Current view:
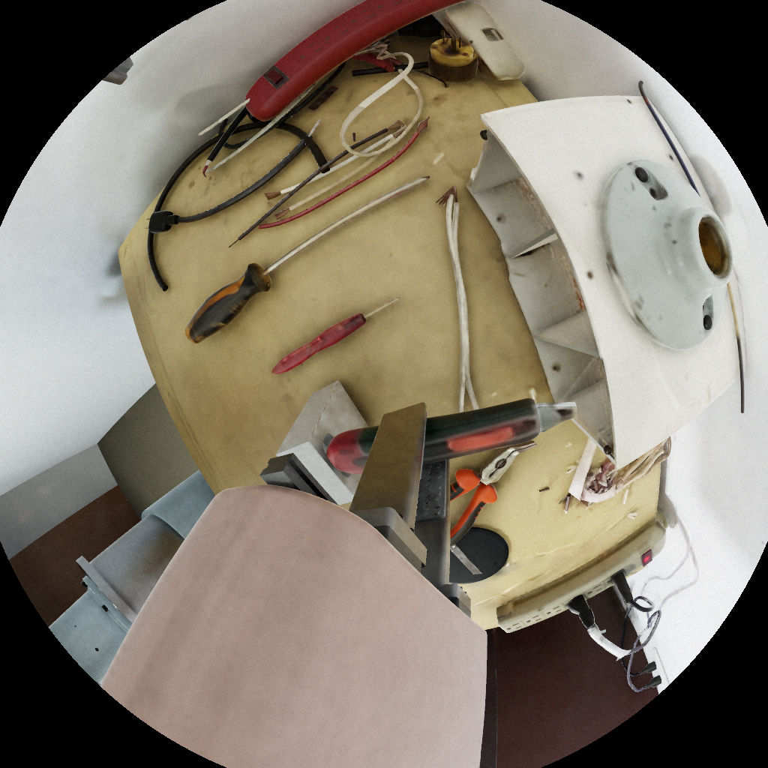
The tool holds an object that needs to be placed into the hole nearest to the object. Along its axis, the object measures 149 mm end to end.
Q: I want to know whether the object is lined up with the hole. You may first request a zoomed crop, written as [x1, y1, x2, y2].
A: [280, 330, 490, 540]
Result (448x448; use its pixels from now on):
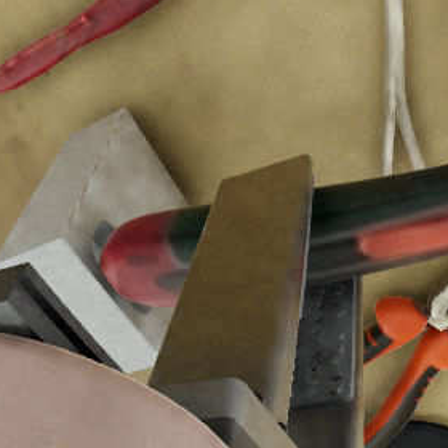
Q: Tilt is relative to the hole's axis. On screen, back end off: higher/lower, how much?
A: Lower, 10°
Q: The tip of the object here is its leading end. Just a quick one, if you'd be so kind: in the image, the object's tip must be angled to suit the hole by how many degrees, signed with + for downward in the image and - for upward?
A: +10°
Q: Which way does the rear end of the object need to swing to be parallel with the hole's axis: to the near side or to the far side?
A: Far side
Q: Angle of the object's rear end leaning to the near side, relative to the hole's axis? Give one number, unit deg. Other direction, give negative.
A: 10
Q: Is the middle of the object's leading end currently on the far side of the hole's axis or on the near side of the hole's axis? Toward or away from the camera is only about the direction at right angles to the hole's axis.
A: Near side
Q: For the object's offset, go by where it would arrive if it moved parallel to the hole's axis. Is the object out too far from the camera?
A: No
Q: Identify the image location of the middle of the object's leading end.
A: (118, 267)
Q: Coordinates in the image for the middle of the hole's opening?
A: (124, 268)
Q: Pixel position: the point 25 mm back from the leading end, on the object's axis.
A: (183, 257)
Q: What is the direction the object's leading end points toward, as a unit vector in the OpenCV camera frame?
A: [-0.86, 0.25, 0.45]
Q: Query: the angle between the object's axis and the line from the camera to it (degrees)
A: 50
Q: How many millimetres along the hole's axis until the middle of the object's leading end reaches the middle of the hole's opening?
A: 3 mm
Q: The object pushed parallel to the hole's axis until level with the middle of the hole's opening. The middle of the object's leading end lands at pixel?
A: (112, 269)
